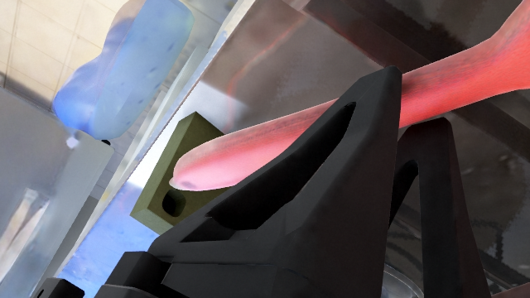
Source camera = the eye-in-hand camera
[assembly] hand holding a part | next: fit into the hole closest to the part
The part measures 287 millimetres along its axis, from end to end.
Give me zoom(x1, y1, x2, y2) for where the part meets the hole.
zoom(110, 150, 230, 270)
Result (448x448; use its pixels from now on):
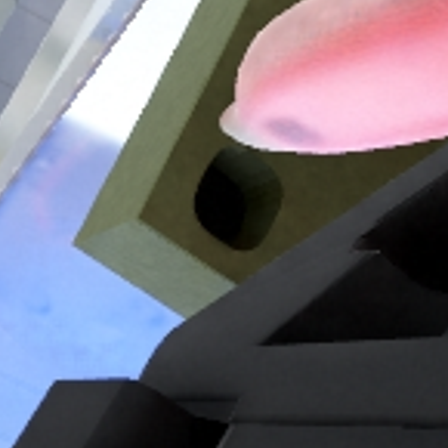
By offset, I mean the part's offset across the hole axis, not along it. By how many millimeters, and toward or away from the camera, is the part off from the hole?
2.5 mm toward the camera.
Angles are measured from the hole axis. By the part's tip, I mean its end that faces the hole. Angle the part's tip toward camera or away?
toward
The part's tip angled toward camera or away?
away
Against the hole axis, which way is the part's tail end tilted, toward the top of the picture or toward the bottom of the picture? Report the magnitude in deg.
2.2 degrees down
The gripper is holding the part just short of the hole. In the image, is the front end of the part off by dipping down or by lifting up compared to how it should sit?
up
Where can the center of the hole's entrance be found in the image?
(239, 198)
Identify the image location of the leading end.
(235, 122)
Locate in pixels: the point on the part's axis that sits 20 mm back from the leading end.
(302, 98)
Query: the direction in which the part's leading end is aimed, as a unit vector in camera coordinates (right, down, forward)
[-0.58, 0.21, 0.79]
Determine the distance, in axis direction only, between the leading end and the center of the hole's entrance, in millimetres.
9.9
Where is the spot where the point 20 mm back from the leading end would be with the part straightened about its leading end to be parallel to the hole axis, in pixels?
(314, 87)
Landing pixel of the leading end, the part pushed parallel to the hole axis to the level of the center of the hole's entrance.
(198, 138)
